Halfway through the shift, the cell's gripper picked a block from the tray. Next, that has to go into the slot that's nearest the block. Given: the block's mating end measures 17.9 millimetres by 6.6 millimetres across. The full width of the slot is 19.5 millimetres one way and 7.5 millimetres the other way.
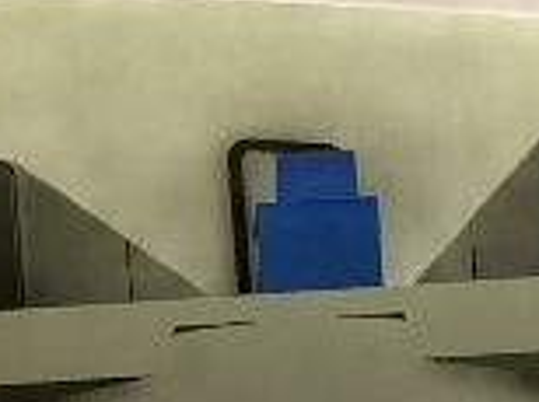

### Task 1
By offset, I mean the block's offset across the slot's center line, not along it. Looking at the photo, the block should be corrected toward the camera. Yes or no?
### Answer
No

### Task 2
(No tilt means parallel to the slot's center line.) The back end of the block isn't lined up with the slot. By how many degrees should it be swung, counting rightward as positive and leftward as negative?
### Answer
-12.7°

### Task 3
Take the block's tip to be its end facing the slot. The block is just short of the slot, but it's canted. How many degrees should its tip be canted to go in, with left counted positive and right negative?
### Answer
-12.7°

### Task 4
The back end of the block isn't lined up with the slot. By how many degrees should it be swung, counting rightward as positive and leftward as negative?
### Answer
-12.7°

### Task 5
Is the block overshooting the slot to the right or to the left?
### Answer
right

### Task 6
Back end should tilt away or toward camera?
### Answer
away

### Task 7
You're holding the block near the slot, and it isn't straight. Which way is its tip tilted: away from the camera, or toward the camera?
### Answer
away
